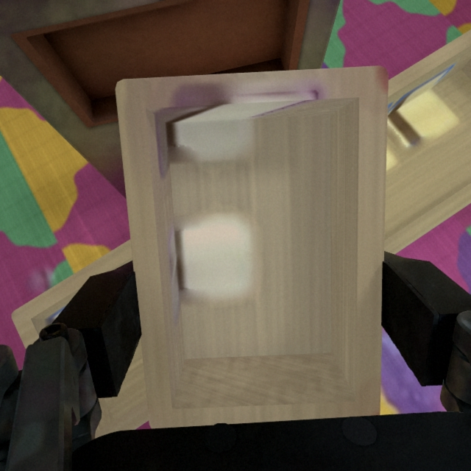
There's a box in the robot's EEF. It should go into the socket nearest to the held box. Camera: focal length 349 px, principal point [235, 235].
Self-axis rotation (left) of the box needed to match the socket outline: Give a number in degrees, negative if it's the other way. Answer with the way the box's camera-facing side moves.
-1
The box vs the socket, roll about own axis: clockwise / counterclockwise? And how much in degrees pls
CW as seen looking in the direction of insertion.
Counterclockwise, 1°
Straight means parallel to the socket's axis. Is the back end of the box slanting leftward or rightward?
It slants leftward.
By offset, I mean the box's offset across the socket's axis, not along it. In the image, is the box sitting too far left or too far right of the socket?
Right
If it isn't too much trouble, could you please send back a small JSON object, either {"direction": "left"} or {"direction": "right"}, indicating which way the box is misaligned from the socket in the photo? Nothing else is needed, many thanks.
{"direction": "right"}
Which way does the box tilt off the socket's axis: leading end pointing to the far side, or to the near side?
Near side
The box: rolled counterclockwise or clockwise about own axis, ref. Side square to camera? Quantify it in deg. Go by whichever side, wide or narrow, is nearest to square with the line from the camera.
Clockwise, 2°
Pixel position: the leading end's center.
[248, 89]
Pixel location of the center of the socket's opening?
[180, 62]
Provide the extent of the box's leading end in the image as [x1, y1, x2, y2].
[115, 64, 388, 106]
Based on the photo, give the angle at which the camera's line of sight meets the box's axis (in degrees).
77°
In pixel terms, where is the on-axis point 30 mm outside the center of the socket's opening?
[197, 140]
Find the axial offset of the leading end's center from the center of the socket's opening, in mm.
16 mm
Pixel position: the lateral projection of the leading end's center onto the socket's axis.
[189, 103]
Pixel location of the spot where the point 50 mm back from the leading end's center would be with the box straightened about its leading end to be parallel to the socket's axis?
[288, 233]
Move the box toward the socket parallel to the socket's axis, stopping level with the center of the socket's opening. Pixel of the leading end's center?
[237, 48]
